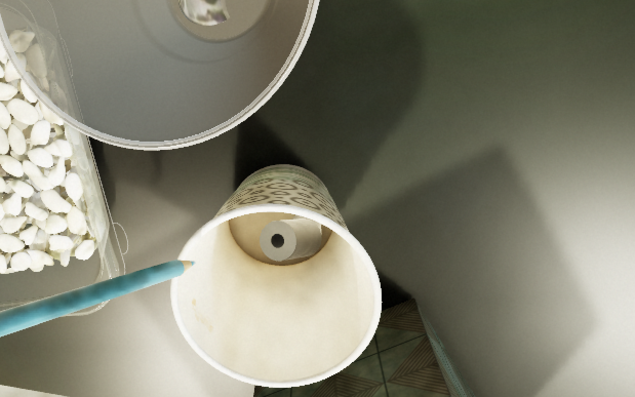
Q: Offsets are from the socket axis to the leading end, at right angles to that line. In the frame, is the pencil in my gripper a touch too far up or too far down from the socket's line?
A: down

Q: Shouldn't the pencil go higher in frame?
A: Yes

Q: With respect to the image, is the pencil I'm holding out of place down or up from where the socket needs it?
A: down

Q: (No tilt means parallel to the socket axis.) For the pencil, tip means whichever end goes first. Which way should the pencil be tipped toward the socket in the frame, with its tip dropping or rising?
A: dropping

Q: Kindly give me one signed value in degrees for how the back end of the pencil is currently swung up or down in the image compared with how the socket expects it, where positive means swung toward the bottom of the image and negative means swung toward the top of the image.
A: +5°

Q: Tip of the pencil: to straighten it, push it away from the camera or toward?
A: Toward
